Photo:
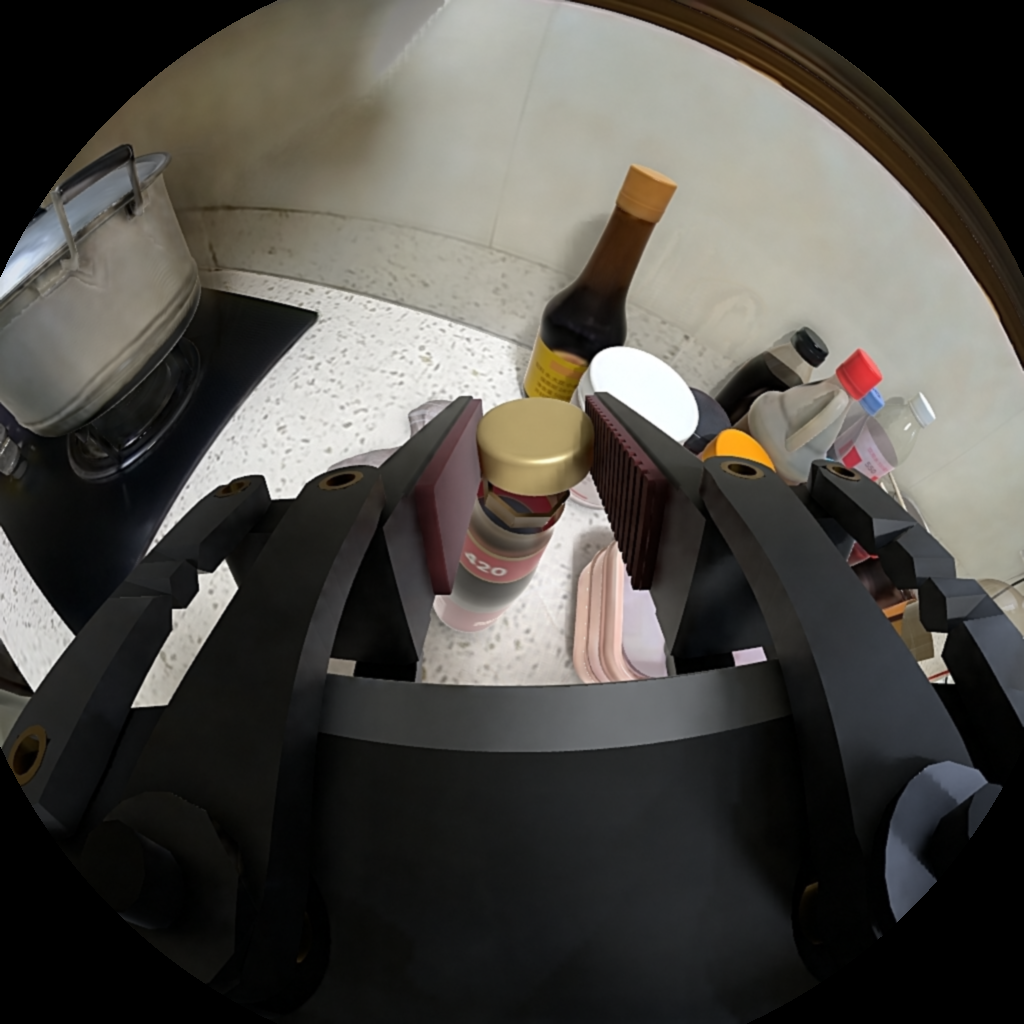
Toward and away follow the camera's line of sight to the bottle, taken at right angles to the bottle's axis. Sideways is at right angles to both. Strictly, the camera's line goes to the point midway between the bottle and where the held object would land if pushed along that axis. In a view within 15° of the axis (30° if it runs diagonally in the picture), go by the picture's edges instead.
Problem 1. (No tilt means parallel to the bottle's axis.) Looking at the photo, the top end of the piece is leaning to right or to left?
left
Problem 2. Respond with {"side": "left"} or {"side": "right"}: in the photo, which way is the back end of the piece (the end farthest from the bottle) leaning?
{"side": "left"}
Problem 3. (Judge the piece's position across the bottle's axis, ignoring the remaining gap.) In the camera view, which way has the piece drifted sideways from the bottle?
To the left
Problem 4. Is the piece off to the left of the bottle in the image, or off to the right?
It's off to the left.
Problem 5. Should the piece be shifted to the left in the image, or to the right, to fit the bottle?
It should be shifted to the right.
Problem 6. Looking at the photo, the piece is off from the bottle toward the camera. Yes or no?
No
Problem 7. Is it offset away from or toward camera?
Away
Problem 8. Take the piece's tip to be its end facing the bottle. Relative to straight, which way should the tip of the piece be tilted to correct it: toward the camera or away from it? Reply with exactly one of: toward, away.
away
